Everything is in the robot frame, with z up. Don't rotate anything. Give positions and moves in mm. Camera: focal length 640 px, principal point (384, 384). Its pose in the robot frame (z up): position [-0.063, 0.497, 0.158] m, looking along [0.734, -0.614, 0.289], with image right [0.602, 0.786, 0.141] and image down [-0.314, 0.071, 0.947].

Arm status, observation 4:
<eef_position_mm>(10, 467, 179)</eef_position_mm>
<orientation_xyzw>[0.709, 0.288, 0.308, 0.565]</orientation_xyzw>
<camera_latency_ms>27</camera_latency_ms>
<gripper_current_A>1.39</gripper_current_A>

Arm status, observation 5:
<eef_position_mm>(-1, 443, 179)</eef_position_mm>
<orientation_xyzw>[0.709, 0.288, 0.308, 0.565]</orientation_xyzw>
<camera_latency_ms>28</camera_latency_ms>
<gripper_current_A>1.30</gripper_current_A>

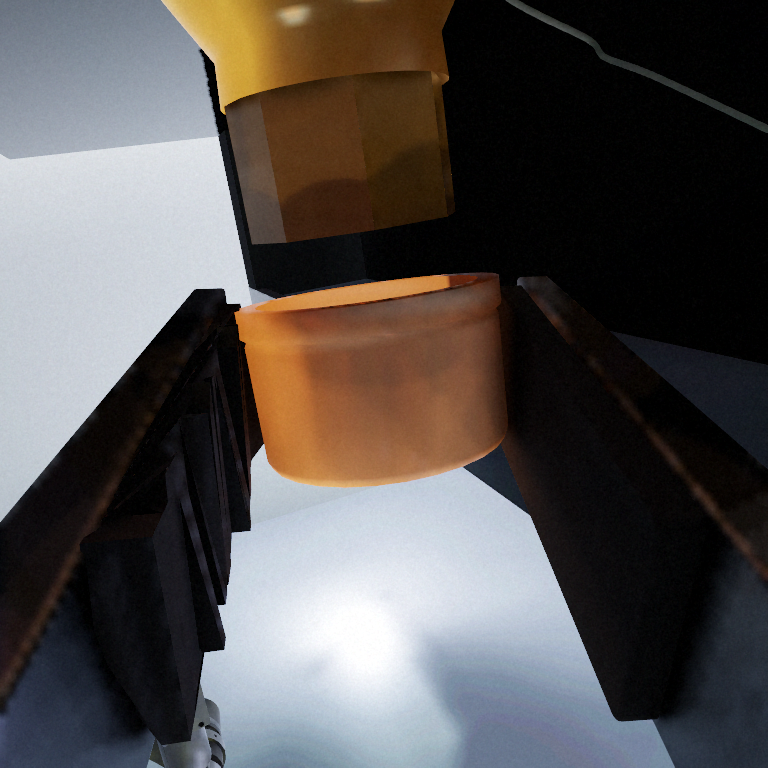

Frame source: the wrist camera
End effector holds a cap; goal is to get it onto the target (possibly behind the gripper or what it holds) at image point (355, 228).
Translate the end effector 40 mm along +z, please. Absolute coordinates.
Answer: (-1, 443, 219)
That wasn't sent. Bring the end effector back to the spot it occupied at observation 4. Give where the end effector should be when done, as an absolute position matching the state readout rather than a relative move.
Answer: (10, 467, 179)
